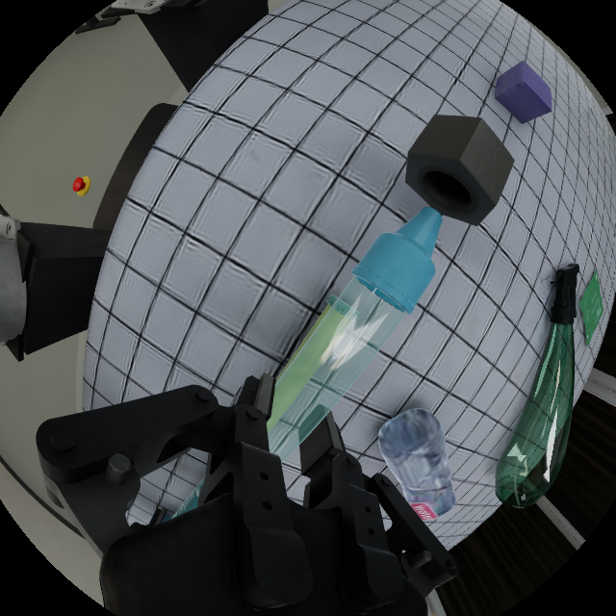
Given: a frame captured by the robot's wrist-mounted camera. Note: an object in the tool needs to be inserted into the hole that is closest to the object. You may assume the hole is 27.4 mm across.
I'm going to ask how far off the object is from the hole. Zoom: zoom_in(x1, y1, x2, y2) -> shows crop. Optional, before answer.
zoom_in(300, 100, 560, 360)
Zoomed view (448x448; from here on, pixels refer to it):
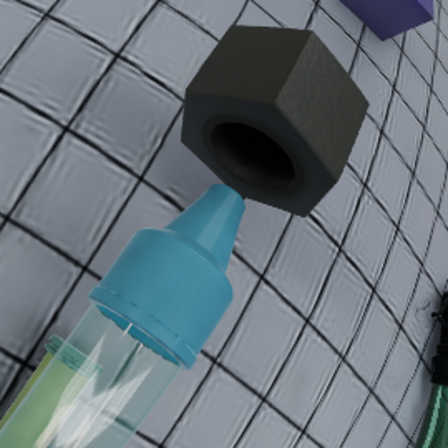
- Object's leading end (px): (229, 195)
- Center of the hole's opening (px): (251, 157)
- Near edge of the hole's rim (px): (265, 133)
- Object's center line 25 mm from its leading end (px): (184, 265)
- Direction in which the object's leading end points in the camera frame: [0.57, -0.81, -0.12]
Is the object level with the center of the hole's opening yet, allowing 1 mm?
No
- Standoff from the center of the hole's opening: 14.4 mm
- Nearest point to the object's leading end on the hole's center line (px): (230, 193)
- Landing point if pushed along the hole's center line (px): (250, 160)
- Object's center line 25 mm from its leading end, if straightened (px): (185, 265)
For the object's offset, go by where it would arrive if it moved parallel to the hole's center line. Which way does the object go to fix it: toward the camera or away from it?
Toward the camera, 1.9 mm.
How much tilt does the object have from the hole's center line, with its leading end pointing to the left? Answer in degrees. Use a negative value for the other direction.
-0.7
